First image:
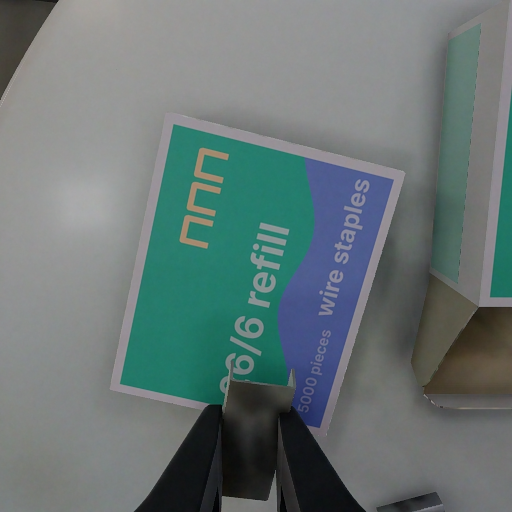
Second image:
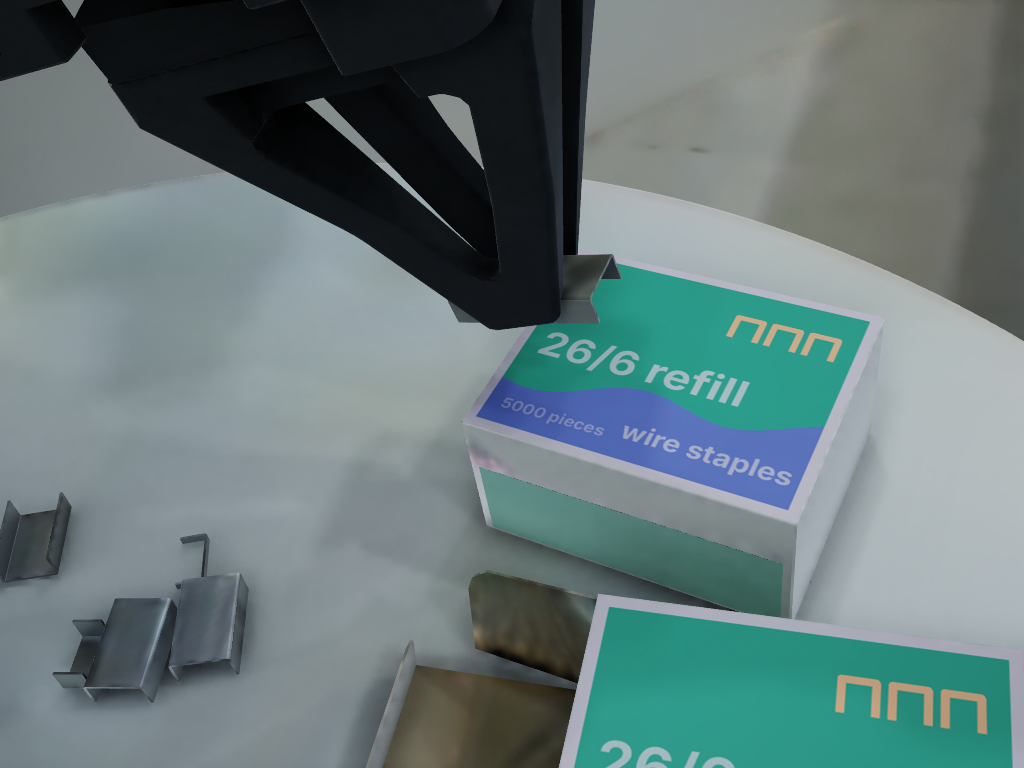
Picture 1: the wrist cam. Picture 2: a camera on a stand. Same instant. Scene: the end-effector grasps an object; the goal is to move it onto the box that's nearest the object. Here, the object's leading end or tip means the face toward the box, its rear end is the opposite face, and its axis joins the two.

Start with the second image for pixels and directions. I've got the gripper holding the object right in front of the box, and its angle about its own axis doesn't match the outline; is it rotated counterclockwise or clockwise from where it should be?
It's rotated 5° counterclockwise from where it should be.

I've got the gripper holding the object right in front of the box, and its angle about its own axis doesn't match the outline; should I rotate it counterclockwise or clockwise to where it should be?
Rotate it 5° clockwise.

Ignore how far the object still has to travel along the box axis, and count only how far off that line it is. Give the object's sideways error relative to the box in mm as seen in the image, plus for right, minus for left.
-24.0 mm

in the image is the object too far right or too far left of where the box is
too far left

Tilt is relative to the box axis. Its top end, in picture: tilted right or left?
left

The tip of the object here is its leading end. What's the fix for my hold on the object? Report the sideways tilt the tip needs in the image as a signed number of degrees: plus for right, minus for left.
-13°

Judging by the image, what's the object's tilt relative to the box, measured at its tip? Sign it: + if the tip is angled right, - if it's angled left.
13°

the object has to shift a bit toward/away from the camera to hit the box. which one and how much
toward, 6.4 mm

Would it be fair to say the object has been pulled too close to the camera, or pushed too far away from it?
pushed

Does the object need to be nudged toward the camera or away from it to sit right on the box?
Toward it

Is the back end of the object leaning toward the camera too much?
No
